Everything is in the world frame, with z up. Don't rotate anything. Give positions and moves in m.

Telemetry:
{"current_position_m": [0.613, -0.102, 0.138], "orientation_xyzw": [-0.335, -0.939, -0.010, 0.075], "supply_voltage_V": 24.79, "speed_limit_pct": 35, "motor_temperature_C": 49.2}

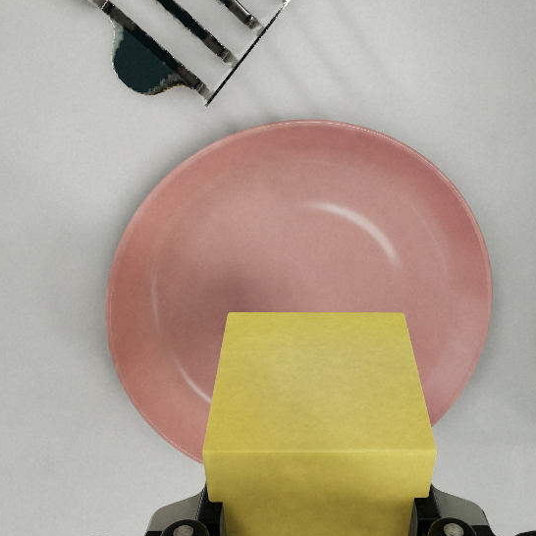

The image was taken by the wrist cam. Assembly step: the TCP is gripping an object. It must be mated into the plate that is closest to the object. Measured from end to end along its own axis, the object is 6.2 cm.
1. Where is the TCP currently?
[0.613, -0.102, 0.138]
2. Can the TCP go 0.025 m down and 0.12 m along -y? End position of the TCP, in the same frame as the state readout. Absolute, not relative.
[0.613, -0.222, 0.113]
